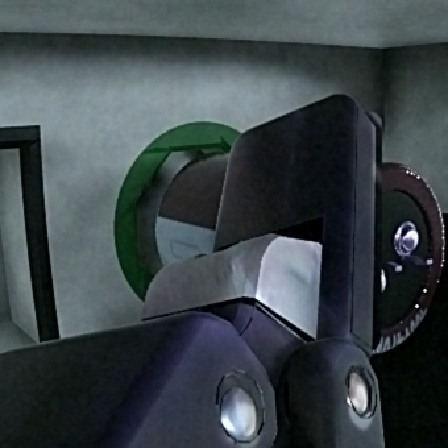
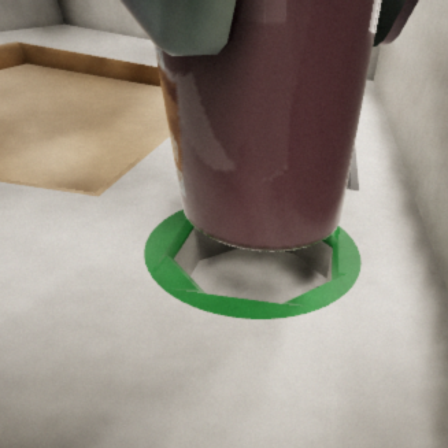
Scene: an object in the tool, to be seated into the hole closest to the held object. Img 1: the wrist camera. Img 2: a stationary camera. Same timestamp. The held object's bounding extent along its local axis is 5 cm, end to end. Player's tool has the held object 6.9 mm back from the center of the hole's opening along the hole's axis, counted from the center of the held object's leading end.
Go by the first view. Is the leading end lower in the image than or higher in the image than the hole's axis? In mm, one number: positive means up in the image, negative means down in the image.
0.2
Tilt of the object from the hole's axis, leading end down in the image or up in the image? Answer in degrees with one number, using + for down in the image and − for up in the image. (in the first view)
0
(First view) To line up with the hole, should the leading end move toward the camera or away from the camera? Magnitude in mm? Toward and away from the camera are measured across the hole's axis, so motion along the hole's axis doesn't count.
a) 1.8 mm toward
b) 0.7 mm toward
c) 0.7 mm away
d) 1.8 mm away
d
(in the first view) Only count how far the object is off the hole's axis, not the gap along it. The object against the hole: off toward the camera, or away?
toward the camera
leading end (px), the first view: [216, 224]
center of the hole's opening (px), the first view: [204, 222]
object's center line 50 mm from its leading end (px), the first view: [412, 264]
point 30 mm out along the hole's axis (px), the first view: [298, 242]
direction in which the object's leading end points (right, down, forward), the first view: [-0.72, -0.02, 0.70]
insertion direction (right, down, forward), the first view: [-0.72, -0.01, 0.69]
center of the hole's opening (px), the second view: [259, 246]
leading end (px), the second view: [265, 212]
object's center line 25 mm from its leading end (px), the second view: [266, 52]
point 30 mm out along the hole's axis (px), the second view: [260, 69]
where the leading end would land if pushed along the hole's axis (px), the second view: [264, 242]
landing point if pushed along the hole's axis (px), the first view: [197, 220]
